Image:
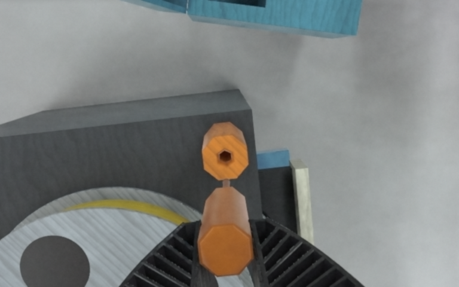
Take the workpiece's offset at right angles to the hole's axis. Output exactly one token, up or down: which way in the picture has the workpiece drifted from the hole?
down
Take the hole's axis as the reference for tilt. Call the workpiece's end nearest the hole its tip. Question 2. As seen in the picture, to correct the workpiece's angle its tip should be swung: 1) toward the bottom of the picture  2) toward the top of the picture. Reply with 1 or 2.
2
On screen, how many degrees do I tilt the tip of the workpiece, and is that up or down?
5°, up
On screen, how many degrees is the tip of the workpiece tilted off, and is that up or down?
5°, down
